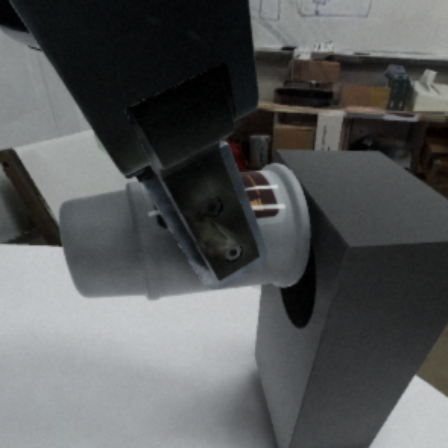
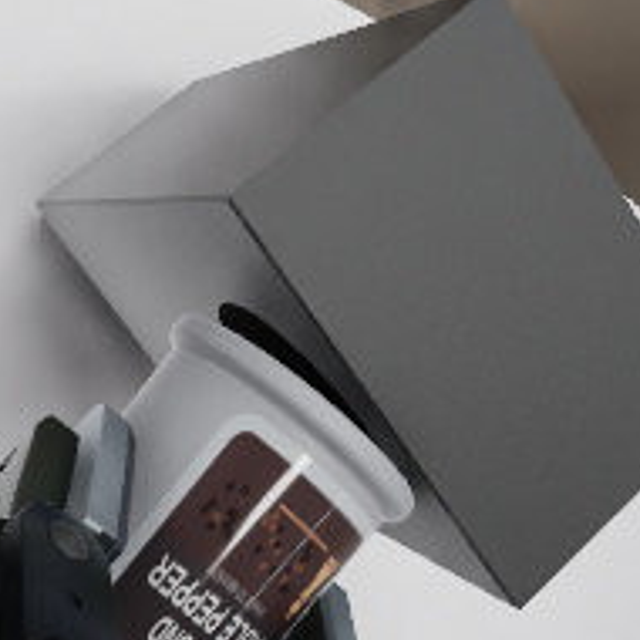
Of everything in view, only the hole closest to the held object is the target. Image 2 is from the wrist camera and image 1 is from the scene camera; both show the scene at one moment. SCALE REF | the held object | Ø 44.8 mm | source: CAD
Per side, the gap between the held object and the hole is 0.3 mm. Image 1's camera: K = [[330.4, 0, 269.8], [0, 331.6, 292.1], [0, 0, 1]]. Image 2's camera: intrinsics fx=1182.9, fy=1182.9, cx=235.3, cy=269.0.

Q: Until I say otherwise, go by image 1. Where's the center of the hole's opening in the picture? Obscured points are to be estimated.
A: [293, 271]
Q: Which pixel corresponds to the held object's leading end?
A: [281, 227]
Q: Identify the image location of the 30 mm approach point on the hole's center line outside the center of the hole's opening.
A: [217, 277]
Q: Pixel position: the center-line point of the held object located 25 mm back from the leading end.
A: [217, 235]
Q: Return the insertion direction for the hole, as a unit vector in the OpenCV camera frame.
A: [0.97, -0.09, 0.25]
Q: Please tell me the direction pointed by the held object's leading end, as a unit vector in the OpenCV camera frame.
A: [0.91, -0.19, 0.37]
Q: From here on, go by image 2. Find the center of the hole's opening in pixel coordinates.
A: [308, 409]
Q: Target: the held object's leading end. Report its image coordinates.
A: [298, 407]
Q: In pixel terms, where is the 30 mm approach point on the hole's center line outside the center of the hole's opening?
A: [169, 530]
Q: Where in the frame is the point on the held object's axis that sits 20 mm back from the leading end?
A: [212, 511]
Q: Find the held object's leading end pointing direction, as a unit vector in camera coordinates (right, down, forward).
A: [0.64, -0.74, 0.21]
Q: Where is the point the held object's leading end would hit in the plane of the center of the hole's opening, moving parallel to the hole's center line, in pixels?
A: [321, 387]
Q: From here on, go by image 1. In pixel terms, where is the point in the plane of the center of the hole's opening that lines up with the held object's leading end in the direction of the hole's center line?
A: [293, 226]
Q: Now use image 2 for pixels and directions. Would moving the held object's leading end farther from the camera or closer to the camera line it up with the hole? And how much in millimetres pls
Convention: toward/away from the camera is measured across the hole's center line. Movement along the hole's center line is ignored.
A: 17 mm farther
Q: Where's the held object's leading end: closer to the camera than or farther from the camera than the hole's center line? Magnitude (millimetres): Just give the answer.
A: 17 mm closer
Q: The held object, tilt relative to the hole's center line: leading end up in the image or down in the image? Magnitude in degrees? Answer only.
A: 9.1° up
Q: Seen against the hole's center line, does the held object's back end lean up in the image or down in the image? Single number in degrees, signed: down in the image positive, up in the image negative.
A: 9.1
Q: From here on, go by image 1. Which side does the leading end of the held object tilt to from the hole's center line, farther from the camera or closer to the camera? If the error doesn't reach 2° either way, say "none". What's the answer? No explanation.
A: farther
